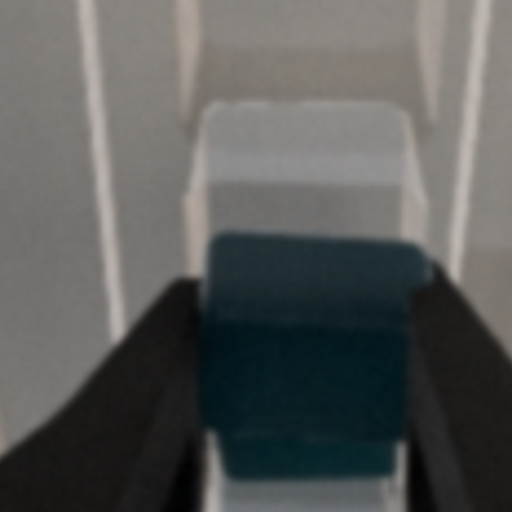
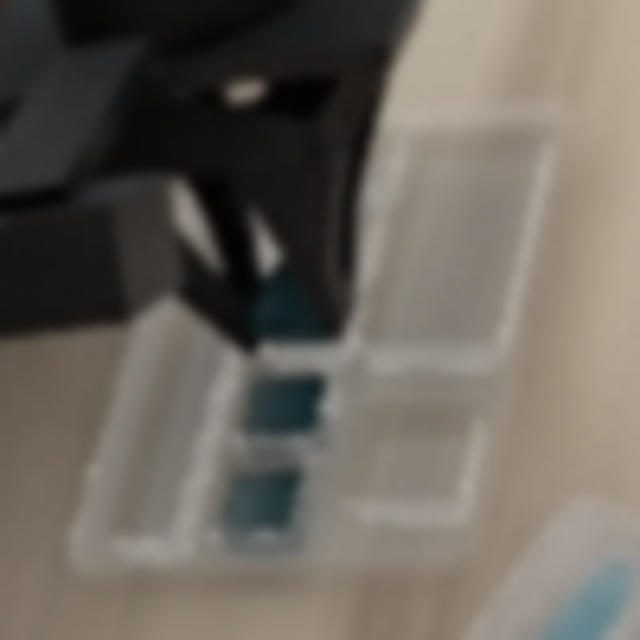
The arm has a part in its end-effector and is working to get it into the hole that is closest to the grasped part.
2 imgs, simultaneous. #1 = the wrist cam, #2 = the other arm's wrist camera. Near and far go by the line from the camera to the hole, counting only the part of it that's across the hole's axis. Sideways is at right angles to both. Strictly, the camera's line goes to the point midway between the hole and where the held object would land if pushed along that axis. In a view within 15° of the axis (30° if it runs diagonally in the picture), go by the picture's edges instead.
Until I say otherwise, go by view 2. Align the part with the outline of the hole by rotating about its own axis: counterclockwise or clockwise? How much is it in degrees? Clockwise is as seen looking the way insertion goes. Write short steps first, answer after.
Across its leading end, its midline runs from (269, 314) to (343, 315)
Matched to the hole, that would run from (268, 315) to (344, 313)
So it's rolled about 4° clockwise
=> 4 deg counterclockwise
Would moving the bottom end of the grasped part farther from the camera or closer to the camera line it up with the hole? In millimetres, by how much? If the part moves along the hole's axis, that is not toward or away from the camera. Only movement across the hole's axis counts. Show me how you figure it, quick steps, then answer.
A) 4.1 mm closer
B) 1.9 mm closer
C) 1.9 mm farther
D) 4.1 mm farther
View 2: leading end at (306, 314), hole at (307, 311)
View 1: leading end at (309, 293), hole at (304, 270)
Let g be the gap along the axis, d the offset away from view 2's camera, and s the offset to the right in view 2
s ≈ -0.6 mm
In view 2 it looks -0.6 mm out along the axis: 0.68 g + 0.73 d = -0.6
In view 1 it looks 2.2 mm out along the axis: 0.77 g - 0.56 d - 0.32 s = 2.2
Solving: g = 1.2 mm, d = -1.9 mm
=> C
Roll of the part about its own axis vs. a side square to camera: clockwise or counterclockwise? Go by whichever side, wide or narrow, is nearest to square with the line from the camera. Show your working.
Across its leading end, its midline runs from (269, 314) to (343, 315)
Square to the camera, that would run from (269, 332) to (343, 296)
So it's rolled about 36° clockwise
=> Clockwise
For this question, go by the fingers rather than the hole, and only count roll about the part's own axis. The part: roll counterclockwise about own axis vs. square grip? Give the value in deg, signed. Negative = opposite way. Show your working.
Across its leading end, its midline runs from (269, 314) to (343, 315)
Square in the fingers, that would run from (268, 317) to (344, 312)
So it's rolled about 6° clockwise
=> -6
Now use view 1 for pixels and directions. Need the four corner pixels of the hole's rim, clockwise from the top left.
(183, 182), (431, 188), (415, 350), (191, 343)
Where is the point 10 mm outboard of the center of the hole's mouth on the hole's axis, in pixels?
(305, 358)
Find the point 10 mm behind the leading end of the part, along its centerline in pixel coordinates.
(310, 386)
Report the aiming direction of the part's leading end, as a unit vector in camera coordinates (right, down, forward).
[0.06, -0.63, 0.78]
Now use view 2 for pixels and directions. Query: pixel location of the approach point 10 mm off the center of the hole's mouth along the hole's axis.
(296, 287)
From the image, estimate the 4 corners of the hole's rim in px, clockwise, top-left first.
(277, 278), (359, 274), (339, 345), (255, 348)
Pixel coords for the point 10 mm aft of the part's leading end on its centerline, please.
(295, 291)
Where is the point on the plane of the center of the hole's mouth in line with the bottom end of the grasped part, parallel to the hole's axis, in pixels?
(307, 317)
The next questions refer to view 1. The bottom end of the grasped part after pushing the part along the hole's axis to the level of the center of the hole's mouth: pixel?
(309, 284)
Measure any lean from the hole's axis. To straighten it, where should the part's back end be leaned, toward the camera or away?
It should be leaned toward the camera.
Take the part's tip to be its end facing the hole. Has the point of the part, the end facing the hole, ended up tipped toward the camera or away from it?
Toward the camera
